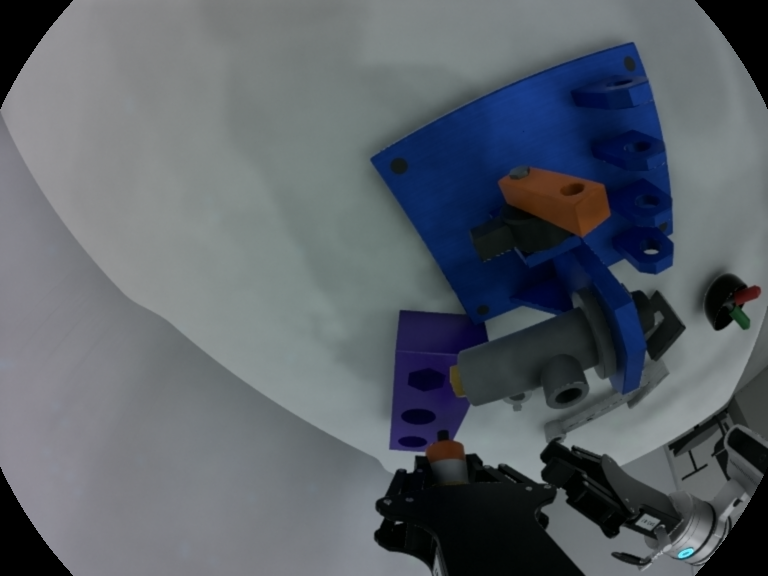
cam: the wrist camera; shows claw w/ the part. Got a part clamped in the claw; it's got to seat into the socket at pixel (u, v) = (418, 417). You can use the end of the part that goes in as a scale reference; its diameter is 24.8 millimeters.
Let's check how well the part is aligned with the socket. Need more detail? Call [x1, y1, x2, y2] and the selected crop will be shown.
[360, 360, 490, 490]
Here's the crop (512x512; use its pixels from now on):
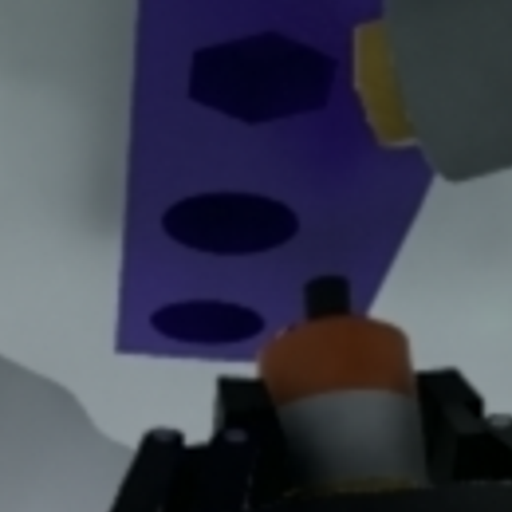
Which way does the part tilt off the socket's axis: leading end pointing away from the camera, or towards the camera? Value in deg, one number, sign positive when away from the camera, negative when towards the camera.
3
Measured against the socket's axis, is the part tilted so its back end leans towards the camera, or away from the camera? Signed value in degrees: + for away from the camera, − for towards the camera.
-3
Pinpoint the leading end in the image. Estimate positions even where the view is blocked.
(326, 284)
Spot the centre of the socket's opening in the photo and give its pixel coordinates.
(230, 224)
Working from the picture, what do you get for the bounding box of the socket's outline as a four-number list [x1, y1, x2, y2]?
[161, 191, 299, 255]
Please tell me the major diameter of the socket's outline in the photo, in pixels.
138 px
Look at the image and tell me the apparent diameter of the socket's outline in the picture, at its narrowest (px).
64 px
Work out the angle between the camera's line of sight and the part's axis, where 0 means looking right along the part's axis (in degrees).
62°
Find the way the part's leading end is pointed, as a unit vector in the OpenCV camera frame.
[0.03, -0.54, 0.84]
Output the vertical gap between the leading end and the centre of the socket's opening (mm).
11.8 mm
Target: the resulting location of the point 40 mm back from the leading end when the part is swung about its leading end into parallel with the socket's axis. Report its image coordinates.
(324, 489)
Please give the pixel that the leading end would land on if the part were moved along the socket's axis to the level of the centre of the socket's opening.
(325, 229)
